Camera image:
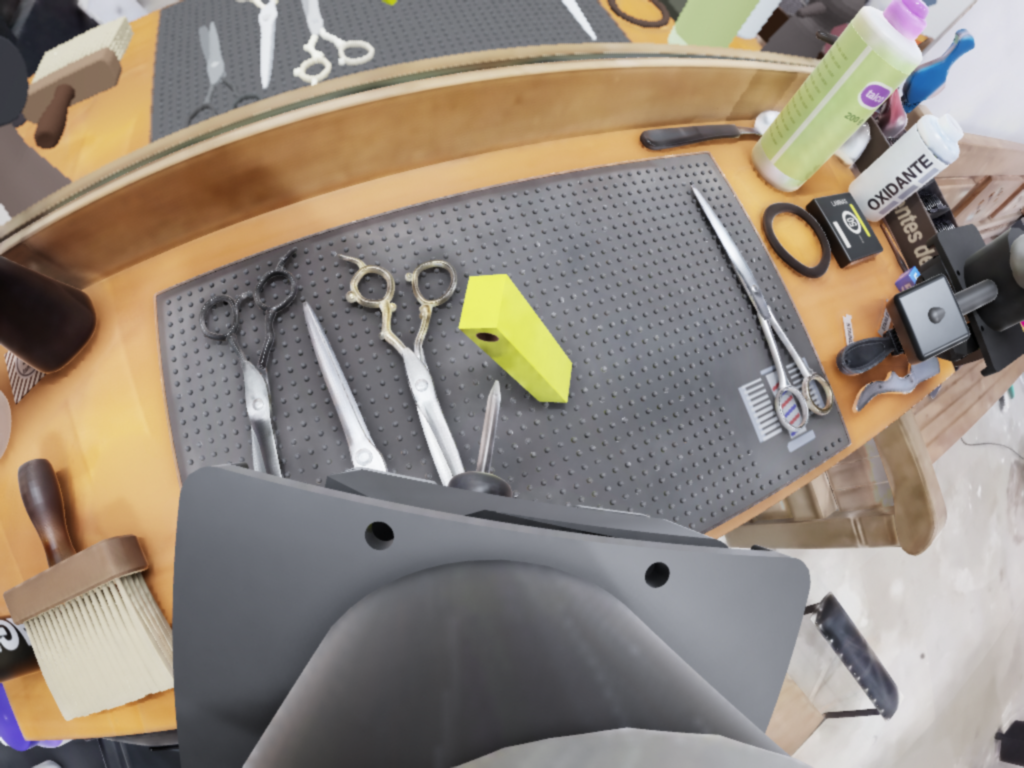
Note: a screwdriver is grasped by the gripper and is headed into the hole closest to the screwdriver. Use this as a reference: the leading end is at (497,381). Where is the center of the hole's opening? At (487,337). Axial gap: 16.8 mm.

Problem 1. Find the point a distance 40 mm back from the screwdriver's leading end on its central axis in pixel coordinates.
(481,483)
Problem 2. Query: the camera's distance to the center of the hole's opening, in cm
19.3 cm
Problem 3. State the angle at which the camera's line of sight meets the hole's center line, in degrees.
69°
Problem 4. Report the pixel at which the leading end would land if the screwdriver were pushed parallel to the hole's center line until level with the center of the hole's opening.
(504,340)
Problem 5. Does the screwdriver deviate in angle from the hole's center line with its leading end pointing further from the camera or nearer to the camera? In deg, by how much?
further, 8°
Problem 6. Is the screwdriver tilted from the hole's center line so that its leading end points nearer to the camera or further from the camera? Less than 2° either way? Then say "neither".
further
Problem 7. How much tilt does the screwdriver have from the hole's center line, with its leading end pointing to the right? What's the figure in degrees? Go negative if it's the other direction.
0
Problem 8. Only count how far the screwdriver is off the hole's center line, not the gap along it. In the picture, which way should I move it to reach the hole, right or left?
left
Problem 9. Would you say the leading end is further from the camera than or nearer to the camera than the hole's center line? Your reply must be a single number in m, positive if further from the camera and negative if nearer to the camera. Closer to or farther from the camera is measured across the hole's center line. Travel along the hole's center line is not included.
0.0002
